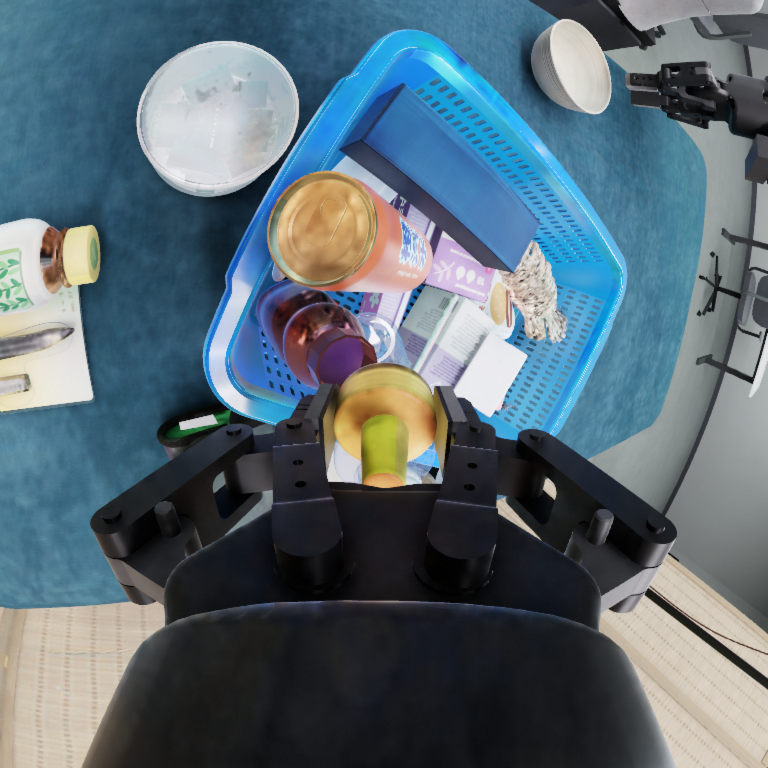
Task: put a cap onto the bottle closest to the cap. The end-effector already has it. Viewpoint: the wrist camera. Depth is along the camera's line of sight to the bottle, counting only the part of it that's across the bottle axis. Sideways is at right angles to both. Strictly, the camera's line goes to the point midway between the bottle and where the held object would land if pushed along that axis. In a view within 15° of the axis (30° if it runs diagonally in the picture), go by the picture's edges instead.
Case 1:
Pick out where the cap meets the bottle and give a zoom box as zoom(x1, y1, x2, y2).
zoom(250, 220, 560, 530)
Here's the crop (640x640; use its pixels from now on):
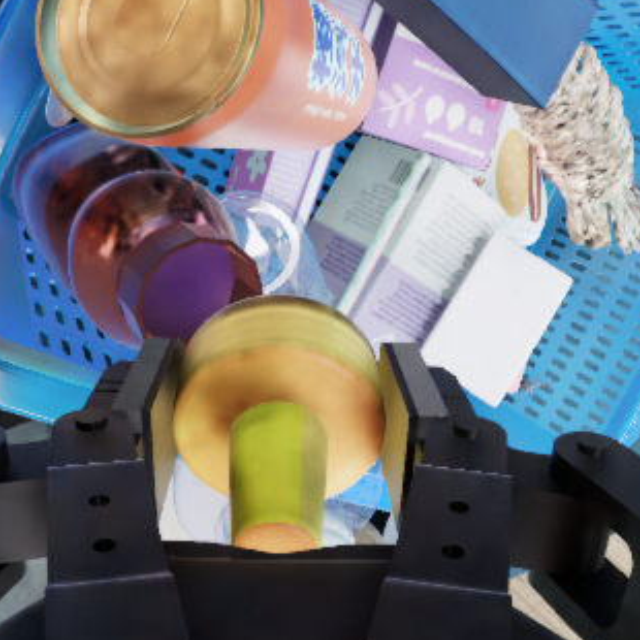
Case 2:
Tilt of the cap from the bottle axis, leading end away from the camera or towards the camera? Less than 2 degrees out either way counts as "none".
away
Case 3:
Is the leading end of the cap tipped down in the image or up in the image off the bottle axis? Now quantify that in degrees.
27 degrees up
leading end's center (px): (279, 375)
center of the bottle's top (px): (201, 303)
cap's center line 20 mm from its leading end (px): (278, 439)
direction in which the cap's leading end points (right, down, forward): [0.01, -0.55, 0.83]
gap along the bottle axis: 43.4 mm
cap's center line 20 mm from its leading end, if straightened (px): (328, 419)
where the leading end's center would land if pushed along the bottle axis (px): (200, 305)
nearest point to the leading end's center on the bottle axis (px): (279, 374)
